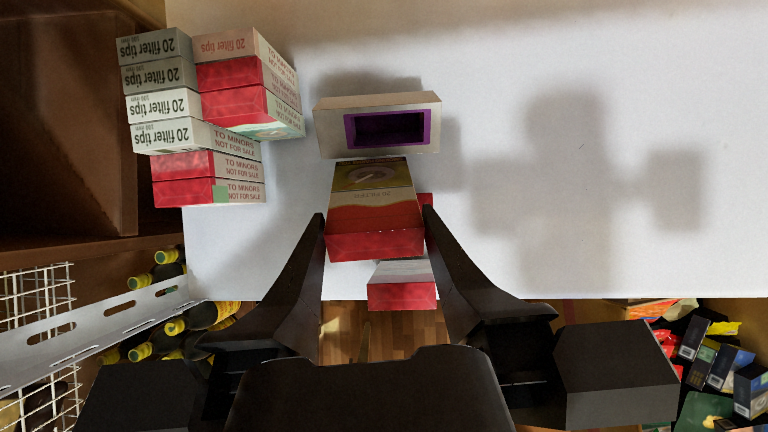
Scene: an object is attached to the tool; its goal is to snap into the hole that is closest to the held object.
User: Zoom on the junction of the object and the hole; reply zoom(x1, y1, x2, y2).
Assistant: zoom(240, 80, 470, 310)
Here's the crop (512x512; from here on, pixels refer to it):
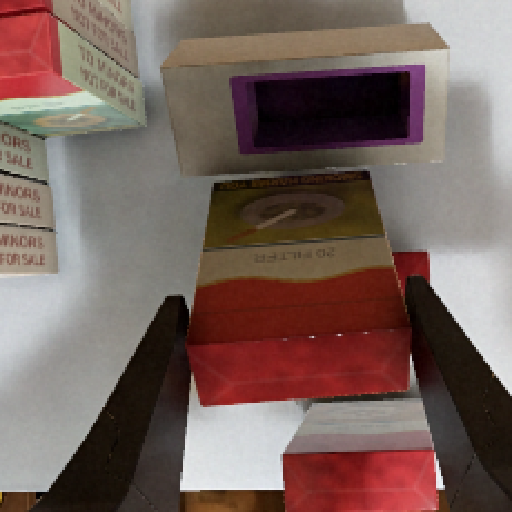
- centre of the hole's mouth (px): x=329, y=111
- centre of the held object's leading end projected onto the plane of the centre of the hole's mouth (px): x=294, y=191
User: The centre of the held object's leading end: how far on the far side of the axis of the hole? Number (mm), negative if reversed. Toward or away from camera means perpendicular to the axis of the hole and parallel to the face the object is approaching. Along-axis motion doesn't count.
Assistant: 30
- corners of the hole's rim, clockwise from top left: x=245, y=82, x=410, y=71, x=408, y=138, x=253, y=148
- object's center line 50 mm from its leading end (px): x=297, y=283
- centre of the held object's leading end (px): x=293, y=203
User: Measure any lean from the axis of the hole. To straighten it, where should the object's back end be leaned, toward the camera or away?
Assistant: It should be leaned toward the camera.
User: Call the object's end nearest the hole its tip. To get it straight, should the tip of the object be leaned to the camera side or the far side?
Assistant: Lean it 3.6° to the far side.
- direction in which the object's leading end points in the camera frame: [-0.06, -0.61, 0.79]
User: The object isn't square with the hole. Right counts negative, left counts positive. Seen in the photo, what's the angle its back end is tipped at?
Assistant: -2.6°
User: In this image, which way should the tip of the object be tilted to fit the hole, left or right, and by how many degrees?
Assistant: Right, 2.6 degrees
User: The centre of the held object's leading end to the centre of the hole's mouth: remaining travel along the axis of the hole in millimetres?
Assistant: Unclear at this size: roughly 0 to 23 mm. A closer look would settle it.
